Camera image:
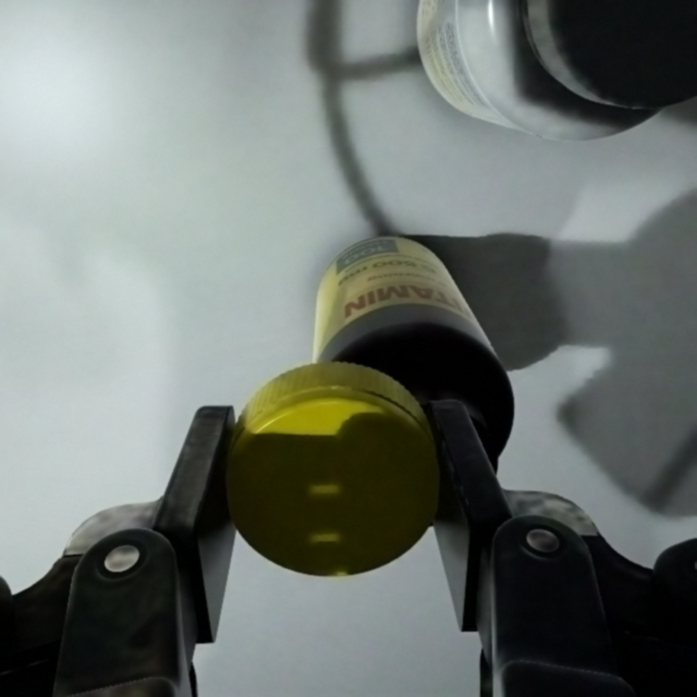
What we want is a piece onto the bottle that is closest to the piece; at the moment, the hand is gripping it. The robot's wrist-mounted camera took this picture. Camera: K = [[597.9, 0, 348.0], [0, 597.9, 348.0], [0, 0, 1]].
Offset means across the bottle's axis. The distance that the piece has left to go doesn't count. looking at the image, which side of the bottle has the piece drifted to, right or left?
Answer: left
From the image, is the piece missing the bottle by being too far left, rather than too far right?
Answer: Yes
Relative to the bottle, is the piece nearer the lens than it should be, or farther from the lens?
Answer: Nearer
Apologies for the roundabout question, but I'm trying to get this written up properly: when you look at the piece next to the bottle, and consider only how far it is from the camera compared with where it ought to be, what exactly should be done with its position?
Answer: Move it farther from the camera
